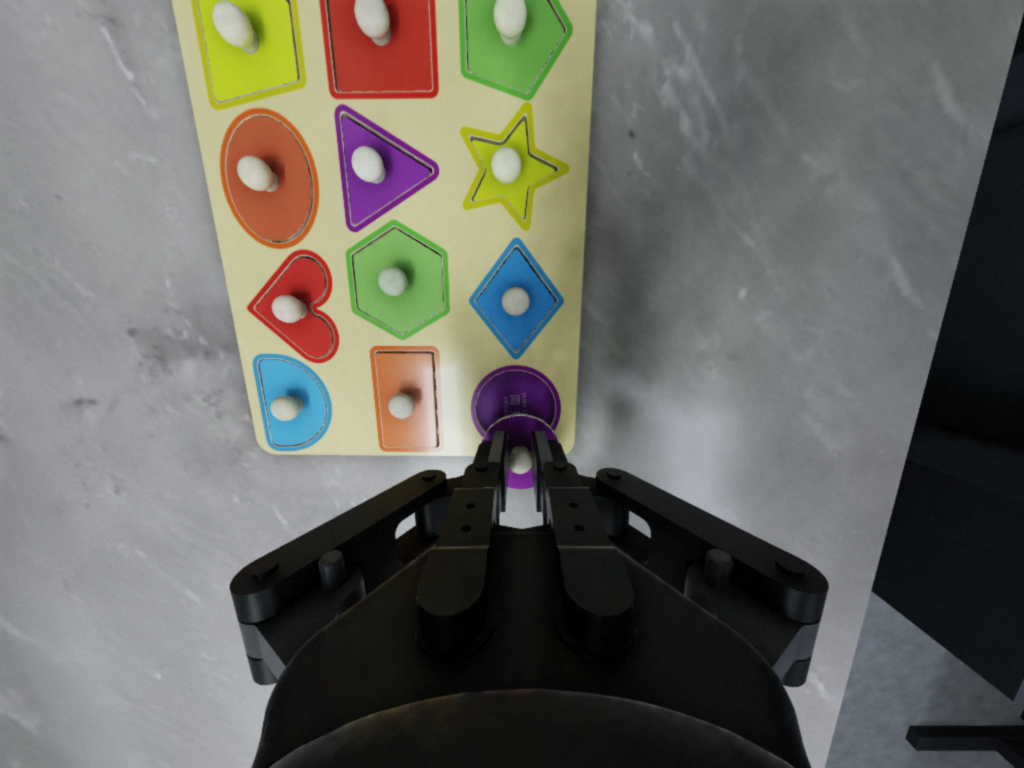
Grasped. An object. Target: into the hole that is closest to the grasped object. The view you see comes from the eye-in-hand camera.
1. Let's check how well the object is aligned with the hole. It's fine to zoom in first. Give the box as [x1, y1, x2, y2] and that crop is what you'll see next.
[430, 310, 650, 530]
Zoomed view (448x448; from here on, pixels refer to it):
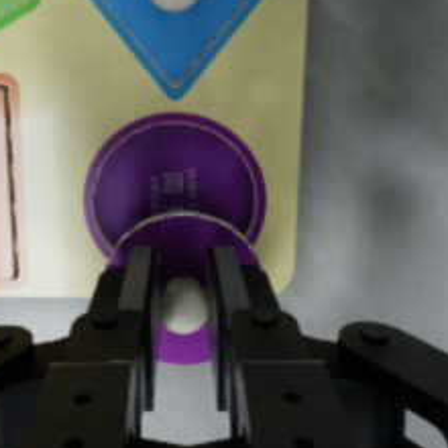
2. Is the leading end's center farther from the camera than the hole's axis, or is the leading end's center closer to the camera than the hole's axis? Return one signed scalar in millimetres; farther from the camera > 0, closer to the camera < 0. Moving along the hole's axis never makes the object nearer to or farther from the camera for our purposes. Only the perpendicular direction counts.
21.0
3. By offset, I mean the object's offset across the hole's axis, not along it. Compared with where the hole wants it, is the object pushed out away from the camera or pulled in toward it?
Pushed out
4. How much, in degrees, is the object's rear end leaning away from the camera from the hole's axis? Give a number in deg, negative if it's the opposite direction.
1
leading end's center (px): [183, 286]
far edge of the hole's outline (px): [174, 278]
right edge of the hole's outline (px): [256, 202]
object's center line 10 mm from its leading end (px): [183, 305]
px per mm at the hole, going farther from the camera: 3.6
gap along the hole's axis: 6.8 mm
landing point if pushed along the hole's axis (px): [183, 276]
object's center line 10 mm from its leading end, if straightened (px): [183, 304]
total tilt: 1°
